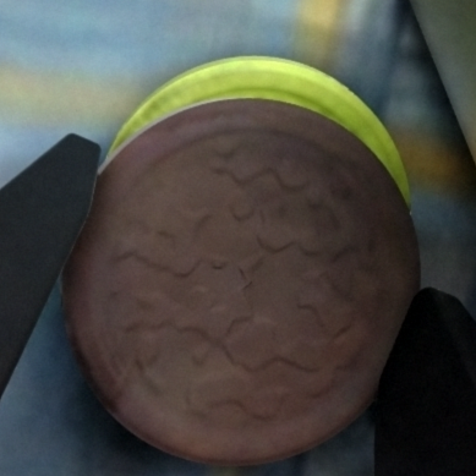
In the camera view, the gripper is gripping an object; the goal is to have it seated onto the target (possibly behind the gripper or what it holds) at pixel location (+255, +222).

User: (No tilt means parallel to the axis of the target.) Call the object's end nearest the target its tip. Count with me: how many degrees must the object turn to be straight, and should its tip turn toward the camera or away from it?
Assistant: 8.3 degrees, toward the camera.

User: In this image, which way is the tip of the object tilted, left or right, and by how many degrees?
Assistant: Left, 12.2 degrees

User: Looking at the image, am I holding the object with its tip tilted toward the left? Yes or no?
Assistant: Yes

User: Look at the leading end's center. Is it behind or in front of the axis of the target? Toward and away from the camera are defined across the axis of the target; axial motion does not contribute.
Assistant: behind

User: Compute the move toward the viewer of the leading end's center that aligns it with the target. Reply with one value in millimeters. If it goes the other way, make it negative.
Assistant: 2.4

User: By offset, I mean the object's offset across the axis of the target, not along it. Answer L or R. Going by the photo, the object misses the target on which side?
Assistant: L

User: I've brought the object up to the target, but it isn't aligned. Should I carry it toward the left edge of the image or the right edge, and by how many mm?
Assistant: The right edge, 3.6 mm
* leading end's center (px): (237, 272)
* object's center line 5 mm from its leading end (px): (247, 281)

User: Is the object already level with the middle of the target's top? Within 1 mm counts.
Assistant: no
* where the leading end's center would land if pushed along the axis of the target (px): (233, 242)
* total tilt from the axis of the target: 14.7 deg
